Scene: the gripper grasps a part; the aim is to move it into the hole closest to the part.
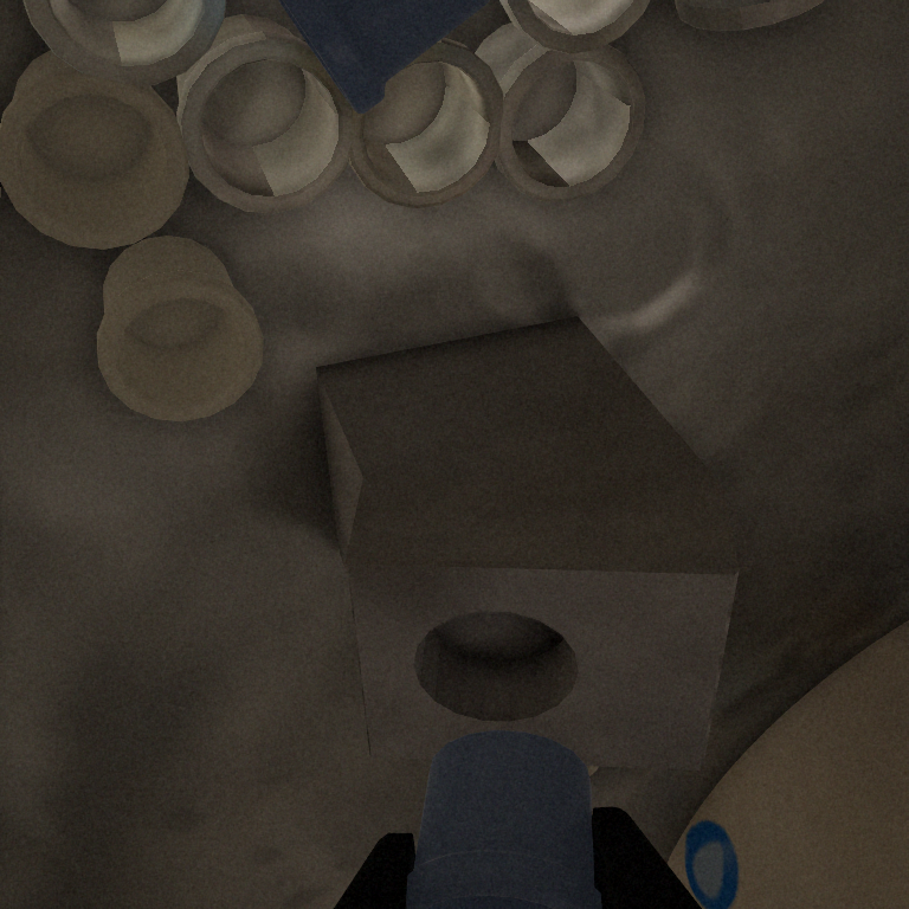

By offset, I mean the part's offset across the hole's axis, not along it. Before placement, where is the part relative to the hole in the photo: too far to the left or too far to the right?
It's too far to the right.
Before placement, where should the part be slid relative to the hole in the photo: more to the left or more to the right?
It should be slid more to the left.
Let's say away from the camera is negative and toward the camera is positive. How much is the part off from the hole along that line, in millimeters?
+9 mm
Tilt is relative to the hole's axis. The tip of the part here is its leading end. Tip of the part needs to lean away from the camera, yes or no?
Yes
